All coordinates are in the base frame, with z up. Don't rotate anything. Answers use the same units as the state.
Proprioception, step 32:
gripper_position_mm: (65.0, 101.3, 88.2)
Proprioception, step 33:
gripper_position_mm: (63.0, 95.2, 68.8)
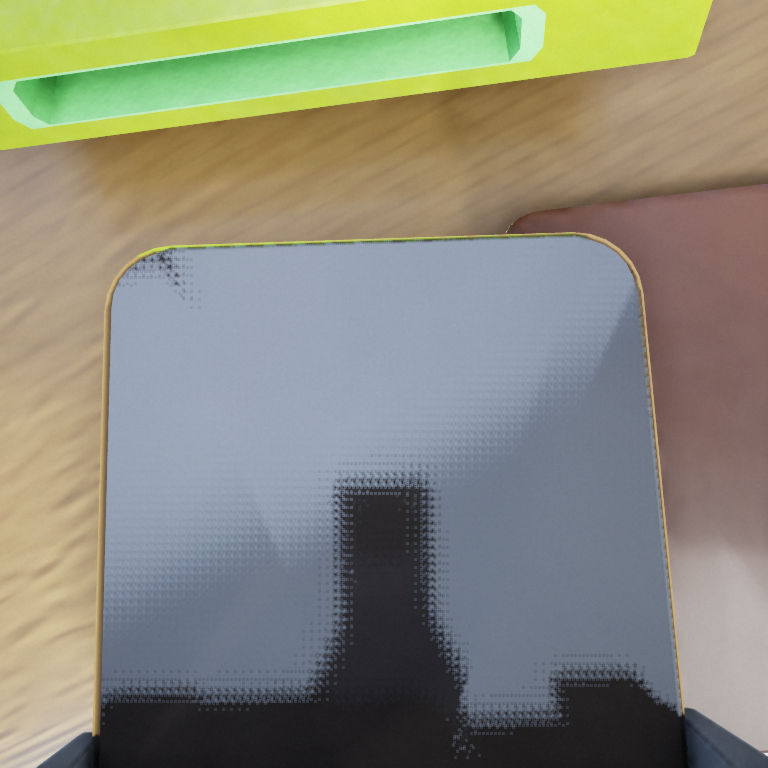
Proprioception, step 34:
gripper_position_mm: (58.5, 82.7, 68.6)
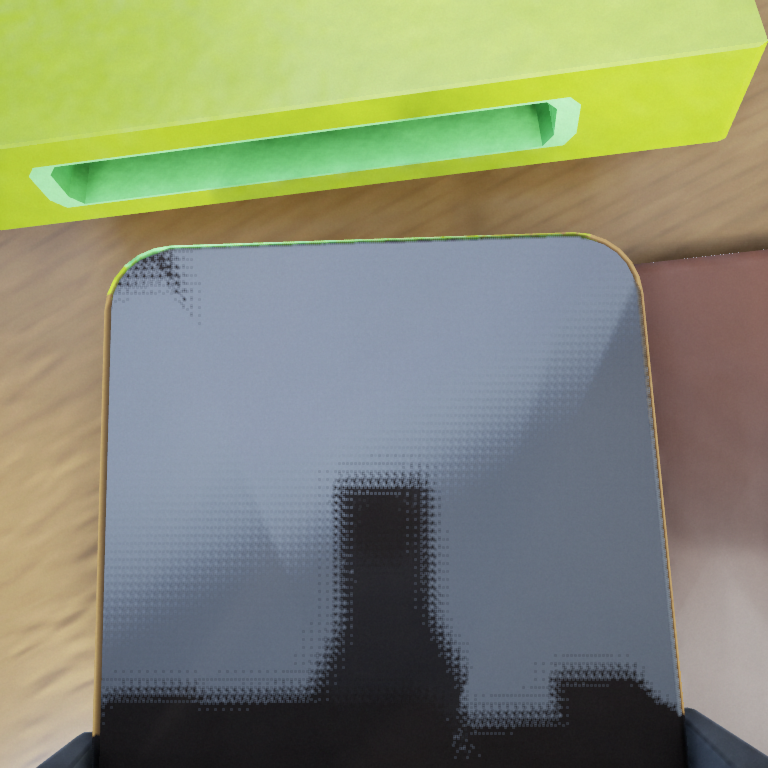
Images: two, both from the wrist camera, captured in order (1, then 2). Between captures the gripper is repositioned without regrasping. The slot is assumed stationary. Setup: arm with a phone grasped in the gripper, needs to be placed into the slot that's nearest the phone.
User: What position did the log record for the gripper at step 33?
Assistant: (63.0, 95.2, 68.8)
